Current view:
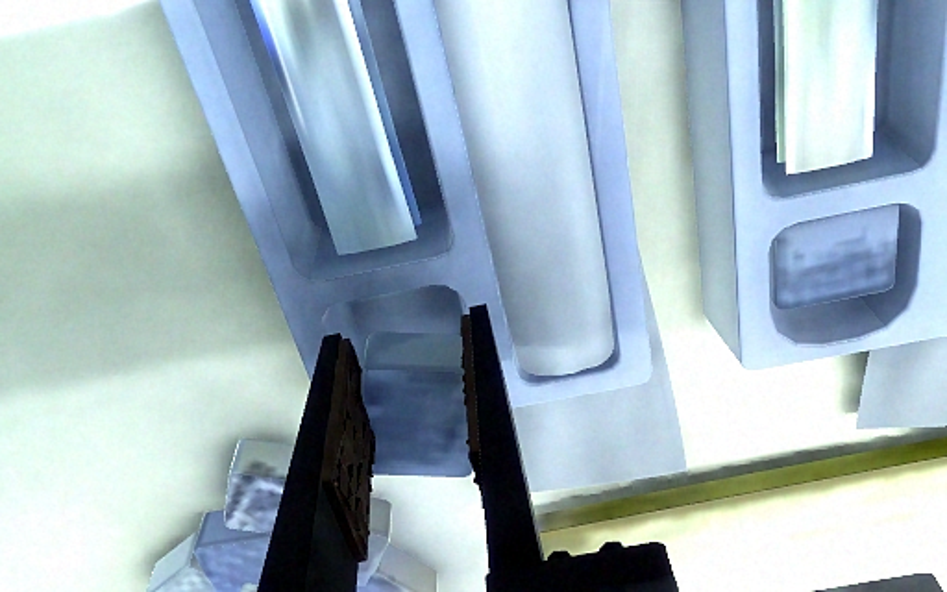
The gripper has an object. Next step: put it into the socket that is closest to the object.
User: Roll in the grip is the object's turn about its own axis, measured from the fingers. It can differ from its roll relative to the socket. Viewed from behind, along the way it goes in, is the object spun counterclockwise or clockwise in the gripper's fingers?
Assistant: clockwise

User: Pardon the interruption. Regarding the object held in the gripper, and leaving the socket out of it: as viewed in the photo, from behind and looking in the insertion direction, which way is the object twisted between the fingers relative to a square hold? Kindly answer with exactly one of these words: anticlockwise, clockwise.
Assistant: clockwise

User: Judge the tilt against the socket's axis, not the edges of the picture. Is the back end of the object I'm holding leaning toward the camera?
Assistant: Yes.

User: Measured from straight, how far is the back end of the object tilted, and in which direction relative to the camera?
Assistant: 3°, toward the camera
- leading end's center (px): [422, 383]
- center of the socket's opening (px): [403, 351]
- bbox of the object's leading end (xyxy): [367, 327, 480, 435]
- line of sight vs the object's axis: 36°
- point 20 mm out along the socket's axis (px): [400, 399]
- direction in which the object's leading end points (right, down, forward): [-0.03, -0.49, 0.87]
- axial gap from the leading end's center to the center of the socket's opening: 14 mm
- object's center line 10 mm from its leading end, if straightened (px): [421, 409]
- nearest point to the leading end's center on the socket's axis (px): [401, 383]
